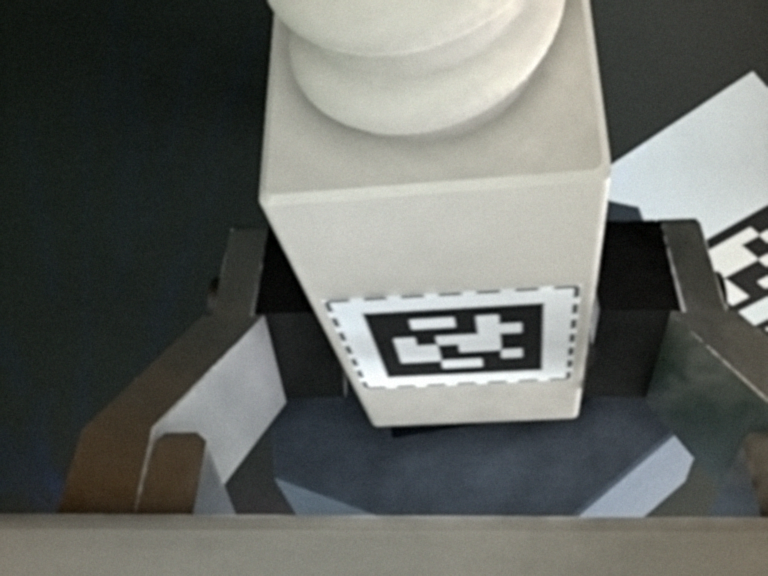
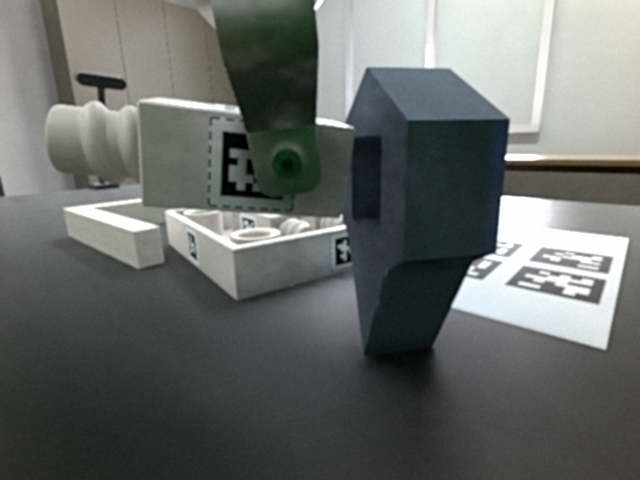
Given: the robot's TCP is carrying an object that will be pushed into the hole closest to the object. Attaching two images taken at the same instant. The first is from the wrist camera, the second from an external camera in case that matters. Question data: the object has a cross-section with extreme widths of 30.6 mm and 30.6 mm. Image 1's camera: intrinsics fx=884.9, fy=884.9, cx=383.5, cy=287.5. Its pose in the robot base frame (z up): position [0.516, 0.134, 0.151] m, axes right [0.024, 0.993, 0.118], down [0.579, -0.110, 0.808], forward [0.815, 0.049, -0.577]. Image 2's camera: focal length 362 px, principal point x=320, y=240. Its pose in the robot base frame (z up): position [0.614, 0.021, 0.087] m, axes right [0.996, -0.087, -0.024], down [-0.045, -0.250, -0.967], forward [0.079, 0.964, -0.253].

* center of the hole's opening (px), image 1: x=468, y=331
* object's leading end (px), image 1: x=469, y=329
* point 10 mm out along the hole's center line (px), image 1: x=465, y=298
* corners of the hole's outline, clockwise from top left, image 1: x=358, y=268, x=546, y=234, x=595, y=403, x=381, y=440
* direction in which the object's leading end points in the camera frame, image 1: [0.15, 0.45, 0.88]
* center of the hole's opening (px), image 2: x=364, y=182
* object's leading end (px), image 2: x=336, y=166
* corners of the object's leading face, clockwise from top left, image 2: x=332, y=120, x=356, y=128, x=341, y=219, x=322, y=195
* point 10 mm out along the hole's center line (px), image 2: x=338, y=184
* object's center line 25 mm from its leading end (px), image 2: x=267, y=160
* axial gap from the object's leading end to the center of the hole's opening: 11 mm
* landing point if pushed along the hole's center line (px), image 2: x=365, y=165
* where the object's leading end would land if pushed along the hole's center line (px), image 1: x=473, y=363
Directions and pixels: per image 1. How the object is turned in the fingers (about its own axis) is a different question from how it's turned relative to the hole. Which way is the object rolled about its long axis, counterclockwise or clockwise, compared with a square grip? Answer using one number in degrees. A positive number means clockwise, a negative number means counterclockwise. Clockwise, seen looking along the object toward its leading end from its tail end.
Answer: -1
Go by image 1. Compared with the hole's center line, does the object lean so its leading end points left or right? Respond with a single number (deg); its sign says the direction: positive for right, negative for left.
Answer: +1
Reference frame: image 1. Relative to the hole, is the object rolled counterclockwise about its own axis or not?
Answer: no
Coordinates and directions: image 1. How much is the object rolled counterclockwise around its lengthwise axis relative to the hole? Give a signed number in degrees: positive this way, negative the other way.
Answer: -8
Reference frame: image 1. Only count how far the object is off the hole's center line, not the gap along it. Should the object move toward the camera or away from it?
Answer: away
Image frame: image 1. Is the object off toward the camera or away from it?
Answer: toward
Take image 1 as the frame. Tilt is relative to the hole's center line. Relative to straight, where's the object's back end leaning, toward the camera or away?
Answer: It's leaning toward the camera.
